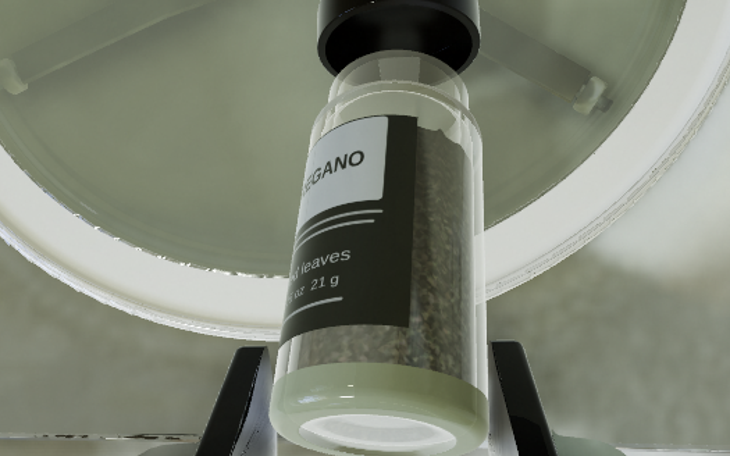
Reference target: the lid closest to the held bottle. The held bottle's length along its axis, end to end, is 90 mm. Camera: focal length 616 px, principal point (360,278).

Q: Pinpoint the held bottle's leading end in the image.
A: (398,106)
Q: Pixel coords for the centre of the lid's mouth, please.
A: (398,51)
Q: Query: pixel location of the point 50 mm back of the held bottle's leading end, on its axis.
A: (388,266)
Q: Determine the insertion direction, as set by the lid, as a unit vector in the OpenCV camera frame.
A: [-0.01, -0.98, 0.21]
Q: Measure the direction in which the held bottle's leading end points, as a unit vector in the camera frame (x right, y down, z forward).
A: [0.08, -0.87, 0.48]
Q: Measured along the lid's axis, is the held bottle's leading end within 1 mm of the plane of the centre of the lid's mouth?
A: no
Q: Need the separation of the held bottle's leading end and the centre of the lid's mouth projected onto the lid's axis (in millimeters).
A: 16 mm
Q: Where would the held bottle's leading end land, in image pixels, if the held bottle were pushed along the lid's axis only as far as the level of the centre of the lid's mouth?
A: (396,51)
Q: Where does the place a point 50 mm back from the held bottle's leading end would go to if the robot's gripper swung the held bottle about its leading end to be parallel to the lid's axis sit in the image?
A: (402,288)
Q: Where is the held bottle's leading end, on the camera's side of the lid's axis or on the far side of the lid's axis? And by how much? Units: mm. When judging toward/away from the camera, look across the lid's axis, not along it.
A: 0 mm
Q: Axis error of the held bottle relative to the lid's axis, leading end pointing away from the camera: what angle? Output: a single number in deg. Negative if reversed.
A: 17
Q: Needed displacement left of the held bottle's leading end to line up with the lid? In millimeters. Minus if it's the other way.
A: 0
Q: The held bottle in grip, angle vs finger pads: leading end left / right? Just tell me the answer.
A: right
